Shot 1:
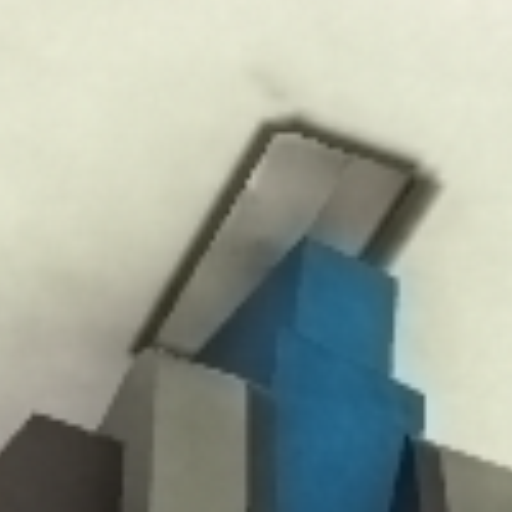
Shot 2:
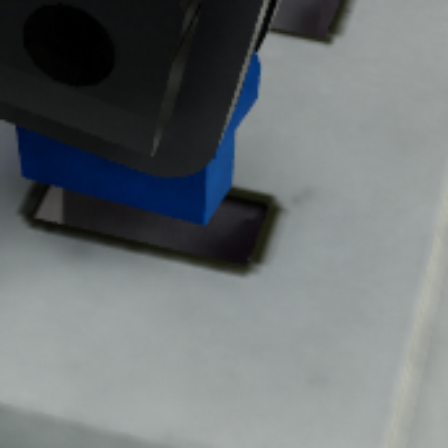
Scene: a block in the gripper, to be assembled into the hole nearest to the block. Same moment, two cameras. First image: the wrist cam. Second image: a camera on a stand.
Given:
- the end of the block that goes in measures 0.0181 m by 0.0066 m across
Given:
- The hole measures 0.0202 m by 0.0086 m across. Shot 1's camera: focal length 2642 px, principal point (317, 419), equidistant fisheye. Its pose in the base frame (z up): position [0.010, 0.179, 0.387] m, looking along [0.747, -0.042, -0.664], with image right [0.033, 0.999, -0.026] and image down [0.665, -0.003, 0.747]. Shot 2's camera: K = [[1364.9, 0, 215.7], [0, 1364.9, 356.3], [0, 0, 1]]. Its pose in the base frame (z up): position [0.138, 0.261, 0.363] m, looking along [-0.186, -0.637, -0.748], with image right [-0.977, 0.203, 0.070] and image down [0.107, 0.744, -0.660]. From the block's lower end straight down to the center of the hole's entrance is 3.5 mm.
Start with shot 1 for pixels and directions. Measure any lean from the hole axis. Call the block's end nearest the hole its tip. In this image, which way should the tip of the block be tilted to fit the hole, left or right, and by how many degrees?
Left, 3 degrees
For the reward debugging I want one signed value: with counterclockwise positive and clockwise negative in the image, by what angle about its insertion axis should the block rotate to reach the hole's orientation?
7°
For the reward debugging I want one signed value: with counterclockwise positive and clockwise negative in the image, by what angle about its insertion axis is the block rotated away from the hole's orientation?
-7°
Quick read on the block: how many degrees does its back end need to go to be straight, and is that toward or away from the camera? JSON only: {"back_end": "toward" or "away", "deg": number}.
{"back_end": "toward", "deg": 3}
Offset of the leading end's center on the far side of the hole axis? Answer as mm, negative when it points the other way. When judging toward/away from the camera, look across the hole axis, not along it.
2.2
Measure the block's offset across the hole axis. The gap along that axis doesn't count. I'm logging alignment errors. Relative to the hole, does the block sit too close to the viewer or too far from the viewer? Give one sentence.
It sits too far from the viewer.
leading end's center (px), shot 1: (273, 339)
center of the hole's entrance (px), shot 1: (277, 270)
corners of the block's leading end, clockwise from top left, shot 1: (303, 231), (401, 276), (245, 438), (153, 399)
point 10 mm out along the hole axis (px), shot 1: (270, 396)
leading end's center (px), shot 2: (127, 180)
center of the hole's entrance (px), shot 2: (150, 209)
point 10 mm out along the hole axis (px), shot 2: (154, 123)
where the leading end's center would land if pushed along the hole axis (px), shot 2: (126, 209)
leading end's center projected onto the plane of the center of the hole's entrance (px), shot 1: (275, 296)
